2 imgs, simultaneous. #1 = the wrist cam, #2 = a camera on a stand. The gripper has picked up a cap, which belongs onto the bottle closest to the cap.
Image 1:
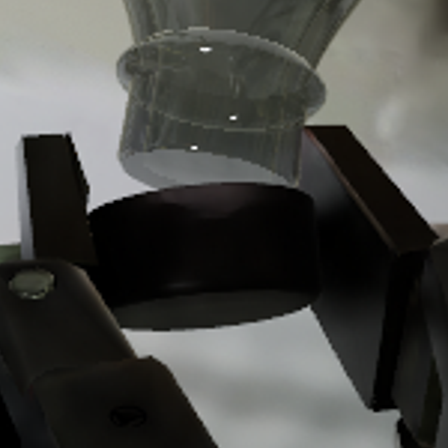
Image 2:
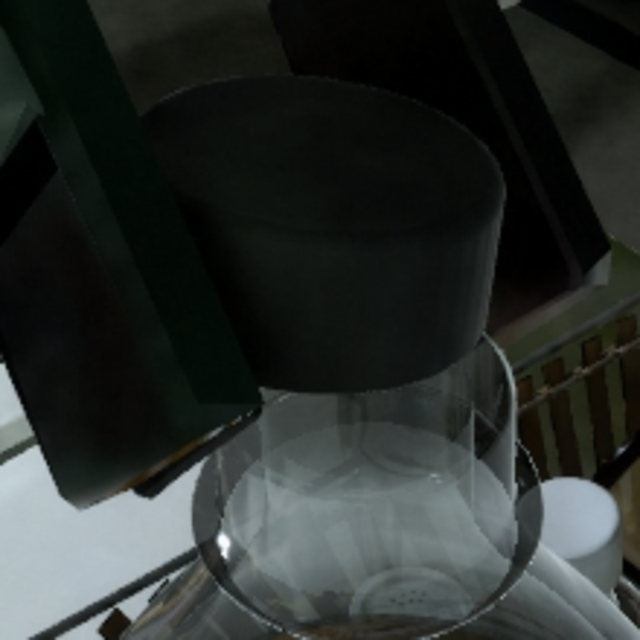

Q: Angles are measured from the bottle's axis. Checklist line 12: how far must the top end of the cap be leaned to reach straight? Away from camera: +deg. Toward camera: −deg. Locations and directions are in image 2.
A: -10°
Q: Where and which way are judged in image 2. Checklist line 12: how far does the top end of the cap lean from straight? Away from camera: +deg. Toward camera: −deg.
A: 10°
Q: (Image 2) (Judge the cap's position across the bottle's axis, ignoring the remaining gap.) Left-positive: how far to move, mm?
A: -4.2 mm
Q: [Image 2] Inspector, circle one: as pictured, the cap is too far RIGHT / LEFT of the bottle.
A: Left
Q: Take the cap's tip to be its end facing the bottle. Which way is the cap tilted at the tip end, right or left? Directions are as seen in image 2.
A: Left
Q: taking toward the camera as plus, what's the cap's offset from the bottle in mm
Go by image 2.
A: -4.1 mm
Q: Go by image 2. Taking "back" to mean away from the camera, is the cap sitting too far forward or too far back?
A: too far back
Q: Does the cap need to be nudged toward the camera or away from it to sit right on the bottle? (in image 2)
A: Toward it
